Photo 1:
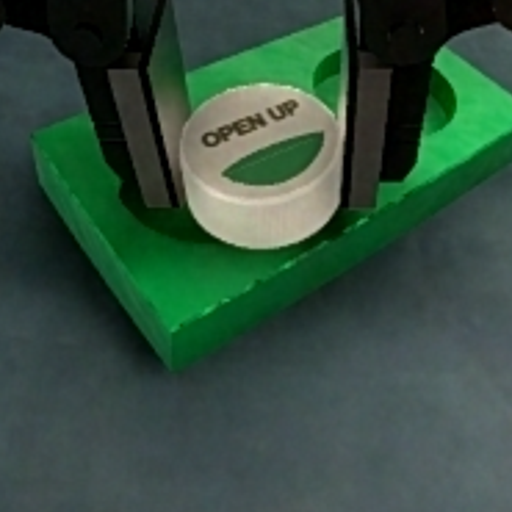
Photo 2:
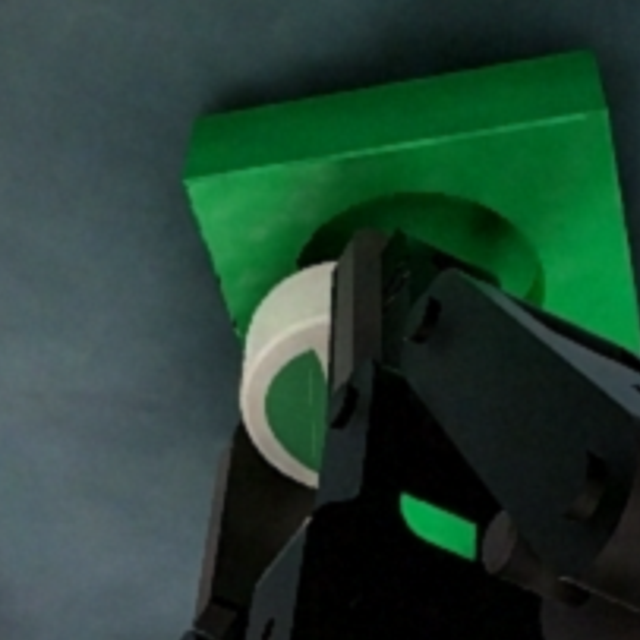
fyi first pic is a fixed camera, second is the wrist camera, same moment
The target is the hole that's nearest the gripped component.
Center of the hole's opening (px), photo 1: (203, 173)
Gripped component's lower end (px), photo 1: (264, 184)
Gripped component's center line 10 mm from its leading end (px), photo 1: (261, 151)
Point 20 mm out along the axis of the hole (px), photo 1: (206, 99)
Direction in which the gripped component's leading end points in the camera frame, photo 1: [0.01, 0.70, 0.71]
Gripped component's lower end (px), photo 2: (352, 351)
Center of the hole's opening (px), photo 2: (418, 292)
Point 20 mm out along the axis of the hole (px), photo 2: (420, 392)
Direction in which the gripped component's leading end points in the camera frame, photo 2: [0.06, -0.41, 0.91]
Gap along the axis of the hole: 2.8 mm
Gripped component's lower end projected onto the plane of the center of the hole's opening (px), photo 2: (352, 338)
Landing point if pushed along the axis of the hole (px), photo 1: (263, 193)

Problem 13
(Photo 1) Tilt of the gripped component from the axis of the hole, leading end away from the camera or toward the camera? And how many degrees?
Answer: 4° away

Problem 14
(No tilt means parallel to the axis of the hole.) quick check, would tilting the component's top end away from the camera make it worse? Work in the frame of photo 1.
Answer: no

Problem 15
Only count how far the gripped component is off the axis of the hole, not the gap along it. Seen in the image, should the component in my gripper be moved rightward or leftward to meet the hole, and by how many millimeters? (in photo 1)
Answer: Leftward, 12.6 mm

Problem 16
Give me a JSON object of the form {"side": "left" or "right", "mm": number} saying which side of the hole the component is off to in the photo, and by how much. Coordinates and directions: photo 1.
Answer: {"side": "right", "mm": 12.6}

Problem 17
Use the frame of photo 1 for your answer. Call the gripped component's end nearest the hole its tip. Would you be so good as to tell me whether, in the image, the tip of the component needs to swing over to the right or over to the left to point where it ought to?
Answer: It needs to swing 8° over to the left.

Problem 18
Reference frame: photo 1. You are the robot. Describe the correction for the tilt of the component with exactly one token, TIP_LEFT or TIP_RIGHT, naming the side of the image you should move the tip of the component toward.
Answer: TIP_LEFT

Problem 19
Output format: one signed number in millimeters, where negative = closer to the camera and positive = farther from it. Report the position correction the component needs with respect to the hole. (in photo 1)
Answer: 4.5

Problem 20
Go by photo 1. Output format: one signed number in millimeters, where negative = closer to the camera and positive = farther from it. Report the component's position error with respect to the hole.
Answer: -4.5

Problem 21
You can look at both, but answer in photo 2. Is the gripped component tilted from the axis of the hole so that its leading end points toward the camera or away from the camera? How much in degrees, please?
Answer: 9° away

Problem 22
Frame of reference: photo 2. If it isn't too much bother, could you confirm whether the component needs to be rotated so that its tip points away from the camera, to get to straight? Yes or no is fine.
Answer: No

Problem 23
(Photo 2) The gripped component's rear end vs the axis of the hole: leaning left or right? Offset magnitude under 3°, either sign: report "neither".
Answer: neither
